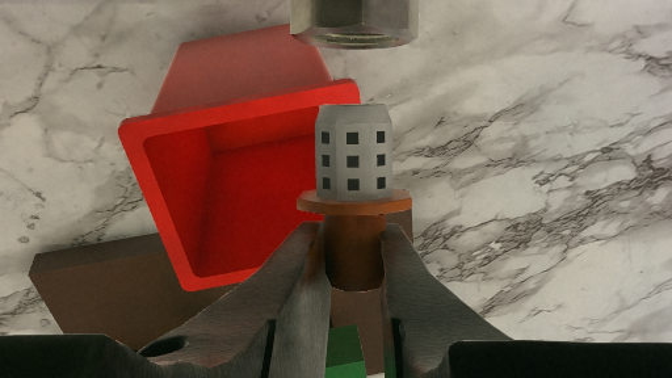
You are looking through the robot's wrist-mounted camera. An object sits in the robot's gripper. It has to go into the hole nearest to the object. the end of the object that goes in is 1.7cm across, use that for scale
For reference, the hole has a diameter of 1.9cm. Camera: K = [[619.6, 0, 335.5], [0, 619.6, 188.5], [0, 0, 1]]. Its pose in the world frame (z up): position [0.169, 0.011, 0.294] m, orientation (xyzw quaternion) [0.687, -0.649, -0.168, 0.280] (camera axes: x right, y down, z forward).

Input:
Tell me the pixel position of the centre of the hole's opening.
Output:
[354, 41]
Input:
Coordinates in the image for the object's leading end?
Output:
[353, 104]
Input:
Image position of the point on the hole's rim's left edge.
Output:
[310, 40]
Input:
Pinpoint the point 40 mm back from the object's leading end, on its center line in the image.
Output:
[356, 277]
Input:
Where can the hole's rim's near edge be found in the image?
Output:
[354, 33]
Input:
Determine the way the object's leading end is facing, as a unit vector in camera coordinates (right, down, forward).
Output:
[-0.02, -0.99, -0.15]
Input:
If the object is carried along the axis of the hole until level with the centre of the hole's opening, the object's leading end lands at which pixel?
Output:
[354, 43]
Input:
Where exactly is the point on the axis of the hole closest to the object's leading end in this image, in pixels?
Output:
[353, 103]
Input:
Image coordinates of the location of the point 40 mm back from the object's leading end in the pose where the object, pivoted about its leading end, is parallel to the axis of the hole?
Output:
[351, 280]
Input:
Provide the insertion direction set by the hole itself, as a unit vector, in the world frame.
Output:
[0.84, 0.00, -0.54]
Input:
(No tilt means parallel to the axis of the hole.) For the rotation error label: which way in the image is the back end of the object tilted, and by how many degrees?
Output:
Right, 2°
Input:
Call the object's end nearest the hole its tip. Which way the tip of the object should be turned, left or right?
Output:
It should be turned to the right.
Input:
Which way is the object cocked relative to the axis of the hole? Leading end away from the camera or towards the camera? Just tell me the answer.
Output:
Towards
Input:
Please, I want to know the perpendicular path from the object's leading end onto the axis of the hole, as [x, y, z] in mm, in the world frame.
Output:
[2.1, 0.8, 3.3]
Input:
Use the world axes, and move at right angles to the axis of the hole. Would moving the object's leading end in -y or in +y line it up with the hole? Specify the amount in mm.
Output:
+y, 1 mm
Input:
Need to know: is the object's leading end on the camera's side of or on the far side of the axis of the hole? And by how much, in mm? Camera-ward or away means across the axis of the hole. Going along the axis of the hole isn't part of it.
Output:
Far side, 4 mm
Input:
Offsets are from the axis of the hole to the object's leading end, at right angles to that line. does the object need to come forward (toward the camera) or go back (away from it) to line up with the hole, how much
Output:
forward, 4 mm
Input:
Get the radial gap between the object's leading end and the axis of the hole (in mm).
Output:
4 mm
